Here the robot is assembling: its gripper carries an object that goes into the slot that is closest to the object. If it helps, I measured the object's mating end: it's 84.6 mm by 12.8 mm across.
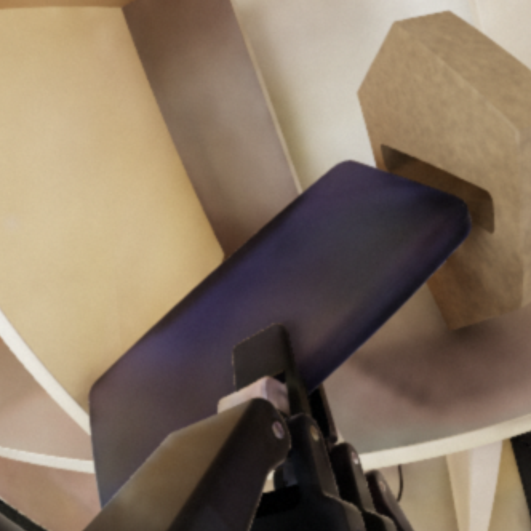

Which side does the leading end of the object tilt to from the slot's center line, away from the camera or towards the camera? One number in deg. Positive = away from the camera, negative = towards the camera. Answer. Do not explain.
3.2

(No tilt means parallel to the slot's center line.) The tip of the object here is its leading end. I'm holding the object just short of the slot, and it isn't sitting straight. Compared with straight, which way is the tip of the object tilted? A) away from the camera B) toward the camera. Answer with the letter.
A

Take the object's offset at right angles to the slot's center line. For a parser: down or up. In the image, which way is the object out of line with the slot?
up

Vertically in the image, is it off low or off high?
High

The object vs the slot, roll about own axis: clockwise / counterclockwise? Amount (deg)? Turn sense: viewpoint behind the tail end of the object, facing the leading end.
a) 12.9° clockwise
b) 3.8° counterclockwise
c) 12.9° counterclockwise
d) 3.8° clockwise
d

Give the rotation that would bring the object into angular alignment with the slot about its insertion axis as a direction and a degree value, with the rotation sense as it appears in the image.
anticlockwise 3.8 deg

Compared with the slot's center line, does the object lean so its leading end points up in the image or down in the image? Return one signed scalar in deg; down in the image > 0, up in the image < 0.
-18.4

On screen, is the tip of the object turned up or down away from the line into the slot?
up
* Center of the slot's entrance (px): (427, 178)
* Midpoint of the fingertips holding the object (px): (275, 351)
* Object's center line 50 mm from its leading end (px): (317, 261)
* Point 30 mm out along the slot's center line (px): (367, 204)
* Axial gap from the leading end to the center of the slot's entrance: 11.3 mm
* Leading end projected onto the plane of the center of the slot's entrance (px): (424, 173)
